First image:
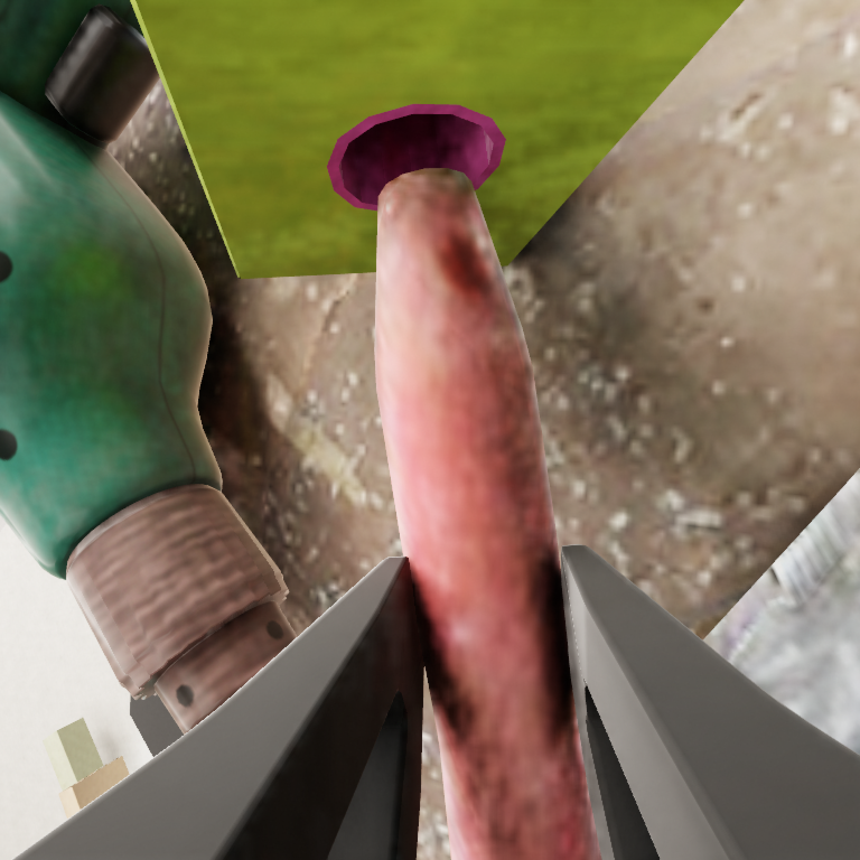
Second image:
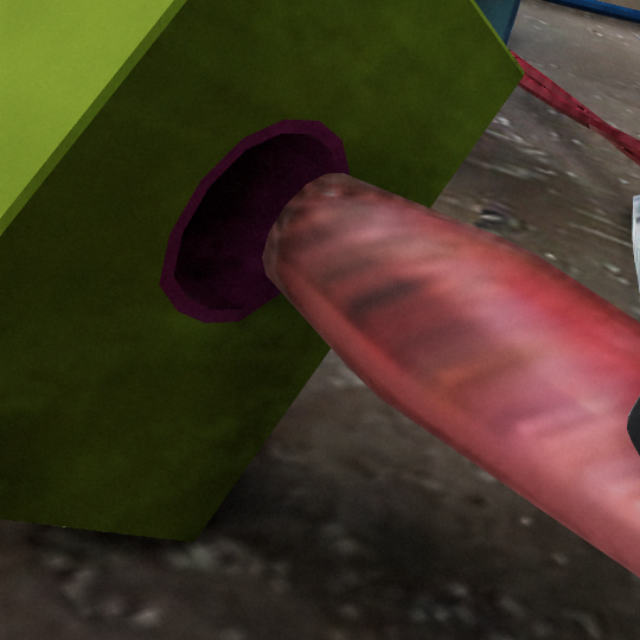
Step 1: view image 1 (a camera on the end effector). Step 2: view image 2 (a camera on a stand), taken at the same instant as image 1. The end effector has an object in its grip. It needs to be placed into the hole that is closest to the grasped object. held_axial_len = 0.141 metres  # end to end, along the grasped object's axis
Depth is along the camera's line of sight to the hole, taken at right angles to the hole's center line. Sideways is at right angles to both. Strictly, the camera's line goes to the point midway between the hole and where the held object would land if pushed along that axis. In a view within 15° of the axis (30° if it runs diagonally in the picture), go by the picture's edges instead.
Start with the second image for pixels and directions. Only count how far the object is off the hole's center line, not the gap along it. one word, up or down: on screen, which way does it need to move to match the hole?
down
